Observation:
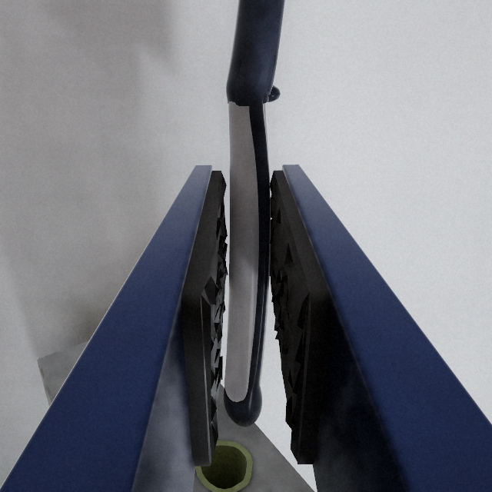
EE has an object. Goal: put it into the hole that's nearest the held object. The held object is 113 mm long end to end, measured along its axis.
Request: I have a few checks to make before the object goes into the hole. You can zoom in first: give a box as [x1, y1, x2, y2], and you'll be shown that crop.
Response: [120, 262, 350, 492]
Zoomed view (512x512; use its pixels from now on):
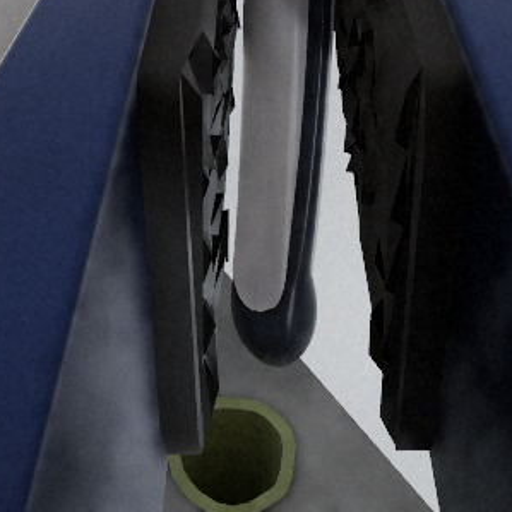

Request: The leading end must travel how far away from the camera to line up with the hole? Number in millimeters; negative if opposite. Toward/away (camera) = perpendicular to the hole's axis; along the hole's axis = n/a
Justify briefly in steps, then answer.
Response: Leading end at (273, 340), hole at (231, 452)
Gap along the axis ≈ 9.7 mm
Pushed straight in, it lands at (272, 396)
Its miss has a component of 55.8 px away from the camera
Scale that way ≈ 7.29 px/mm
Offset = 55.8 / 7.29 = 7.7 mm
Answer: -7.7

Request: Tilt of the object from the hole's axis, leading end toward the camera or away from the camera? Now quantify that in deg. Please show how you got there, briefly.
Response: If it were straight, the object would be seen about 42° from end-on
It's seen about 41° from end-on
Its rear end leans 42 - 41 = 1° toward the camera, so its leading end points away from the camera
Answer: away, 1 deg

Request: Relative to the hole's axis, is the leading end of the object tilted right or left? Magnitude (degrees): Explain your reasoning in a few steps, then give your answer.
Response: Leading end at (273, 340)
30 mm back along its center line: (277, 139)
If it were straight, that would be at (275, 137)
The difference has a component of 1.5 px right
At about 9.35 px/mm, that's 1.5 / 9.35 = 0.2 mm
Its rear end leans asin(0.2 / 30) = 0° that way
Answer: 0 deg
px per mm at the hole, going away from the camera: 7.8
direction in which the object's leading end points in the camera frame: [-0.02, 0.90, 0.44]
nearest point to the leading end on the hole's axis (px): (230, 395)
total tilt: 1 deg
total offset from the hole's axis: 9.1 mm
